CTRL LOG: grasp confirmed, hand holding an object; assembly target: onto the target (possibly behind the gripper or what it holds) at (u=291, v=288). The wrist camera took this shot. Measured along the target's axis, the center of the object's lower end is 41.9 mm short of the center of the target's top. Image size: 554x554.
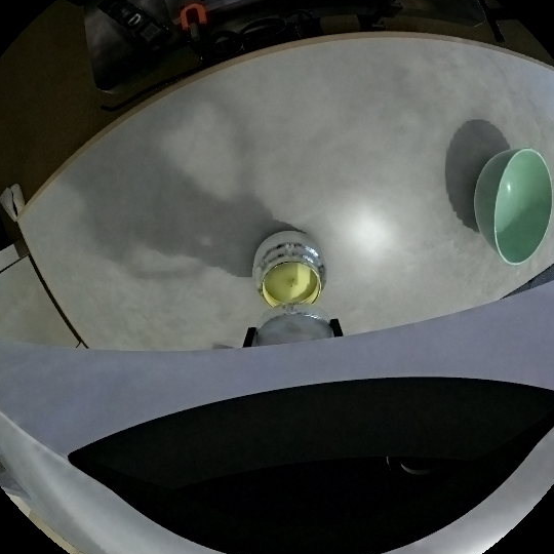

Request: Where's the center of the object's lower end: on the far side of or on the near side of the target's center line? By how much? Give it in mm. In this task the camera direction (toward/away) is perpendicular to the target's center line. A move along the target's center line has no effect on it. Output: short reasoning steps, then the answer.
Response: Leading end at (294, 327), target at (291, 288)
Gap along the axis ≈ 41.9 mm
Pushed straight on, it lands at (292, 301)
Its miss has a component of 12.4 px to the far side
Scale that way ≈ 0.86 px/mm
Offset = 12.4 / 0.86 = 14.4 mm
=> 14.4 mm to the far side

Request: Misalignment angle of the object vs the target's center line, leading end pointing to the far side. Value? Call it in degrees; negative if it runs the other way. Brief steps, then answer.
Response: If it were straight, the object would be seen about 40° from end-on
It's seen about 51° from end-on
Its back end leans 51 - 40 = 11° to the far side, so its leading end points to the near side
=> -11
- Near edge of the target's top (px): (288, 261)
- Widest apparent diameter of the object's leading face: 75 px
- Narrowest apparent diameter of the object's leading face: 47 px
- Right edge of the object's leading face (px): (331, 324)
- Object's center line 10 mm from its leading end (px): (294, 337)
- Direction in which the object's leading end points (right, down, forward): [0.01, -0.61, 0.79]
